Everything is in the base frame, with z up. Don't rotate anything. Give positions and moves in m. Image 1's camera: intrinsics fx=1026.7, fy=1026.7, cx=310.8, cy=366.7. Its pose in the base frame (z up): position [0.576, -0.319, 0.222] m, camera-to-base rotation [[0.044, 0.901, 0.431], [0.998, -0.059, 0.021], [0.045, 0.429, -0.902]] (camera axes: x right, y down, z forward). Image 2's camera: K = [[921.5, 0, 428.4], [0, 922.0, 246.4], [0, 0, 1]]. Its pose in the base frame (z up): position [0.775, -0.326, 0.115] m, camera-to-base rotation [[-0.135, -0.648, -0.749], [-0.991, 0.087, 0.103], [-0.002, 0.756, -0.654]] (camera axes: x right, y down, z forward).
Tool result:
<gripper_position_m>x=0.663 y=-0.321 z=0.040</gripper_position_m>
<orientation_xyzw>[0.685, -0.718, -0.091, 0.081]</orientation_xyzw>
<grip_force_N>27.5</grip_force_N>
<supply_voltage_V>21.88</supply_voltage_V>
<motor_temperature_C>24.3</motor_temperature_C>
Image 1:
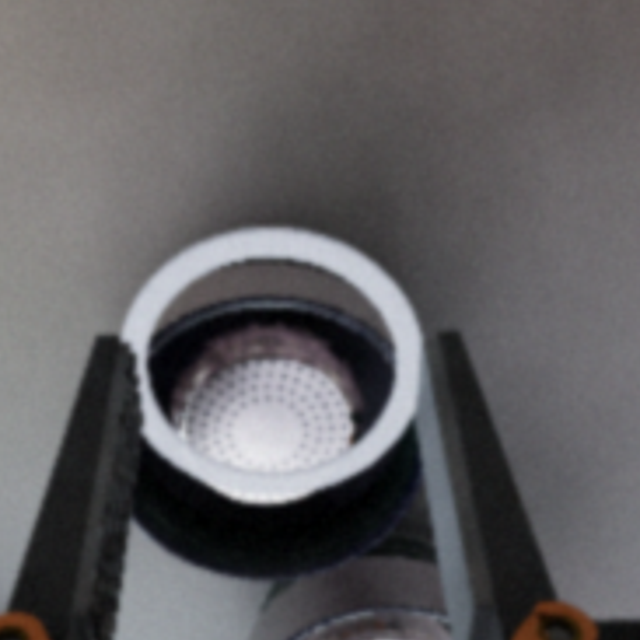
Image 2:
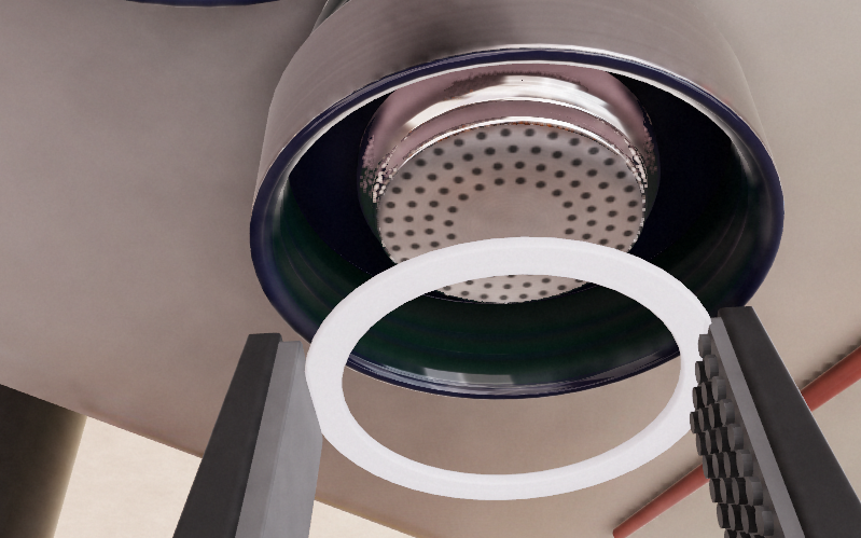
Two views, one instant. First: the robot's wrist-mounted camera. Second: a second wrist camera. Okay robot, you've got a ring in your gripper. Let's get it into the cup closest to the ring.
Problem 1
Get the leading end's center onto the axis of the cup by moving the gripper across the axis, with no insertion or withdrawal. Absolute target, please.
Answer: x=0.684 y=-0.323 z=0.040
